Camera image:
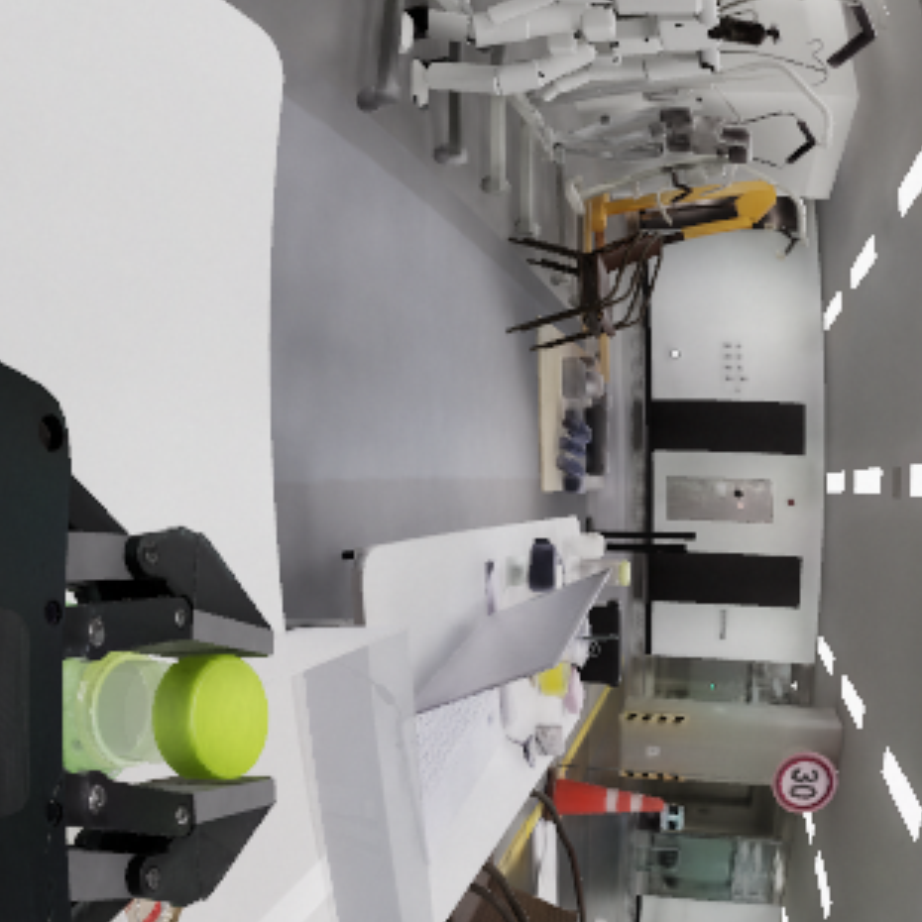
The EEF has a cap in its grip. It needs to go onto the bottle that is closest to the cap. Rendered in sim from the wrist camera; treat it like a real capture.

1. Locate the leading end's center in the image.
(196, 717)
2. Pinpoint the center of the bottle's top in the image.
(160, 712)
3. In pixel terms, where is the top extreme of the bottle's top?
(165, 660)
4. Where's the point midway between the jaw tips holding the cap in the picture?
(226, 717)
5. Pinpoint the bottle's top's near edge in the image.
(123, 708)
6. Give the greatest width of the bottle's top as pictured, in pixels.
104 px
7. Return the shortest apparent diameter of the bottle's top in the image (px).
70 px
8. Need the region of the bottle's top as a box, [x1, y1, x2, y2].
[123, 660, 194, 764]
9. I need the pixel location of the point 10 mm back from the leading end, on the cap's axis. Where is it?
(226, 717)
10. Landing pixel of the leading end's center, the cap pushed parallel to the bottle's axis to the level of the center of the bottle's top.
(165, 714)
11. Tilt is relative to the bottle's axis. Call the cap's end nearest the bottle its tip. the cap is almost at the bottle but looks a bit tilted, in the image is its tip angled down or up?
its tip is angled down.
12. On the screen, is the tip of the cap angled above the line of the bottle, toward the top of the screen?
No
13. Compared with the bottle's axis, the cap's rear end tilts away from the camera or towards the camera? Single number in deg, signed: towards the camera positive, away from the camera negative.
3
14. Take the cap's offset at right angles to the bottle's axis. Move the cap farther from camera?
No
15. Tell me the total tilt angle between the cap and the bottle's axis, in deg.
5°
